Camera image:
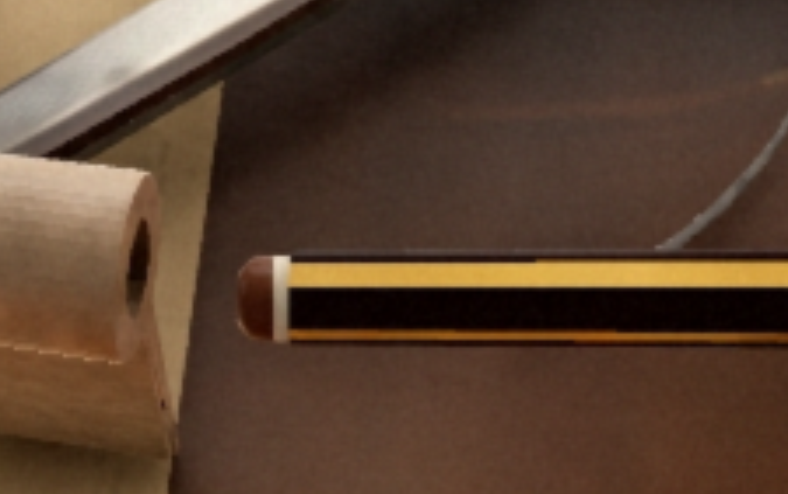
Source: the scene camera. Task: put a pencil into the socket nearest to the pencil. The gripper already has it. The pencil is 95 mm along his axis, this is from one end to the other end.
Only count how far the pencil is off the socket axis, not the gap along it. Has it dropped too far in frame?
Yes
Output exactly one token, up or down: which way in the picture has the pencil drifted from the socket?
down
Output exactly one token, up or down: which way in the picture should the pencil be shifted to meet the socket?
up
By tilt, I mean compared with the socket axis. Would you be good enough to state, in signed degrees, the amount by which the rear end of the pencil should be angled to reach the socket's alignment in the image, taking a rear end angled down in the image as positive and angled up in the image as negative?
+8°
